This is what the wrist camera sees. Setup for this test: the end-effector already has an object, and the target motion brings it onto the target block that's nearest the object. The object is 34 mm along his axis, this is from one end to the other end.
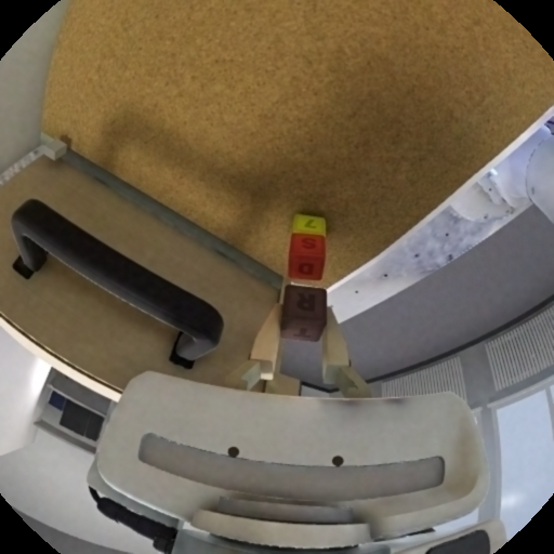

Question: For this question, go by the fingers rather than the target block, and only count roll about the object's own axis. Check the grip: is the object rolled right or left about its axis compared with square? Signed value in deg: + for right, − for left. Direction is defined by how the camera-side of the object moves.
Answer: 5

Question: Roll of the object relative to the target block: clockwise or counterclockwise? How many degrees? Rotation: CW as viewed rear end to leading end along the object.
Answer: Clockwise, 3°

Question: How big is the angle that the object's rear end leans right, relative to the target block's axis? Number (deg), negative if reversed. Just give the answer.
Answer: 1
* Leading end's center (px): (303, 296)
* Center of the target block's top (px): (306, 269)
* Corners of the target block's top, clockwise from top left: (289, 255), (325, 258), (320, 281), (288, 279)
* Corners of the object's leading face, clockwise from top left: (286, 282), (326, 287), (319, 309), (283, 305)
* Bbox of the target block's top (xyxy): [288, 255, 325, 281]
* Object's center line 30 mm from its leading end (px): (301, 327)
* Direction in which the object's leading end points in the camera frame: [0.11, -0.76, 0.64]
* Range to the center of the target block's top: 22.8 cm
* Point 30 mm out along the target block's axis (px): (304, 294)
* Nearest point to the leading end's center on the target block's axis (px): (304, 296)
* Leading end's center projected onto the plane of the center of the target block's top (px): (305, 269)
